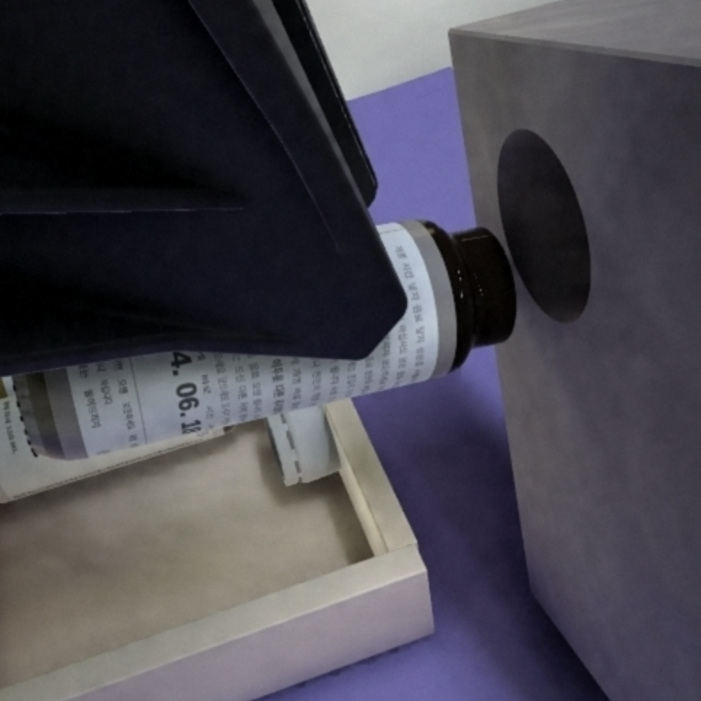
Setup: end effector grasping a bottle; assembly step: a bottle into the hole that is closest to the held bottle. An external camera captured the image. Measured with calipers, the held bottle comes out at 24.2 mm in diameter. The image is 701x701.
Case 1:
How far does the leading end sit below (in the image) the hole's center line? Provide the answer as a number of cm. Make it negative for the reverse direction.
0.60
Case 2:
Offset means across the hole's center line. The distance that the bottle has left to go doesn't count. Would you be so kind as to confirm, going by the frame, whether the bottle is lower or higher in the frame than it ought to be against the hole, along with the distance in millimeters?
Lower, 6.0 mm
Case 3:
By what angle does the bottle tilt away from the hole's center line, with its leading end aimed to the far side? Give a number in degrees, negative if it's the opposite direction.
6
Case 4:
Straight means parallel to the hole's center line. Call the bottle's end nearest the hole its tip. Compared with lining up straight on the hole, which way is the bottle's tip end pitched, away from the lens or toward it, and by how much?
Away from the lens, 6°
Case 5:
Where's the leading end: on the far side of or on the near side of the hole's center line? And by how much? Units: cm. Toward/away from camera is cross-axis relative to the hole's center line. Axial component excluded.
far side, 1.00 cm
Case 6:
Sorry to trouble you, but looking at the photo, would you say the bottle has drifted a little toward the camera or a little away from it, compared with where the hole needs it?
away
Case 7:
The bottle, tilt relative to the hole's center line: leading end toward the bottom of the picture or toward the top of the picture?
down
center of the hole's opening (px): (540, 228)
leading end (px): (488, 285)
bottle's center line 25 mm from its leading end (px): (334, 317)
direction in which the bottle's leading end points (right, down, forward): [0.95, -0.20, 0.24]
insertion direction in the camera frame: [0.95, -0.29, 0.14]
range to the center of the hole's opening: 13.4 cm
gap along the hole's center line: 0.65 cm
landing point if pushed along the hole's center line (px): (526, 274)
